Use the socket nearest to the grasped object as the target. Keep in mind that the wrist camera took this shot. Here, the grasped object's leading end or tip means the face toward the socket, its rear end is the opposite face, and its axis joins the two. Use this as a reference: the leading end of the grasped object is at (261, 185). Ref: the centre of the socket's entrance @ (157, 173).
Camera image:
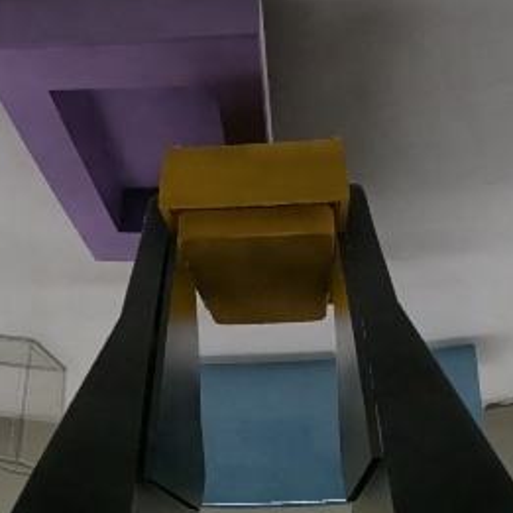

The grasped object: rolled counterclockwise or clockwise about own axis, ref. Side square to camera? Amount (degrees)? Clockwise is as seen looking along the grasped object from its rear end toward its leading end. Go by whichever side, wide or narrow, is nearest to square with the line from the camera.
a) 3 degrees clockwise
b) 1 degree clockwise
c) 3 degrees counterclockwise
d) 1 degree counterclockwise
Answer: c

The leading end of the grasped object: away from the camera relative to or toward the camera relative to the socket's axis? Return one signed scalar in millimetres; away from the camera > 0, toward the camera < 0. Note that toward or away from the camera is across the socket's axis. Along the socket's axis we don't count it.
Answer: -5.8

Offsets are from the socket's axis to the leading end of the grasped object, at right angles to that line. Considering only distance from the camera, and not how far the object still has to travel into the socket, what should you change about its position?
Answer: Move it farther from the camera

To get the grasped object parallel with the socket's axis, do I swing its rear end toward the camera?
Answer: yes

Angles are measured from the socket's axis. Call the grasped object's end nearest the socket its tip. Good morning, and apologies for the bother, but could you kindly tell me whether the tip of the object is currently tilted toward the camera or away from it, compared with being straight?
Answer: Toward

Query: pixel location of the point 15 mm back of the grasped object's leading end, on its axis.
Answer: (263, 248)

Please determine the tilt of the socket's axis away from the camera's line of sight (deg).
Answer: 60

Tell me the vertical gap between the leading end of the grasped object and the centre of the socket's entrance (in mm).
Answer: 5.4

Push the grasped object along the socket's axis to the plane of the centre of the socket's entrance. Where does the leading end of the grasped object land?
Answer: (261, 164)

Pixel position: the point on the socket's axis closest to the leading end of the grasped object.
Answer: (155, 193)

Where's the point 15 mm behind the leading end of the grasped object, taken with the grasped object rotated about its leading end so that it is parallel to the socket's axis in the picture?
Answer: (262, 247)
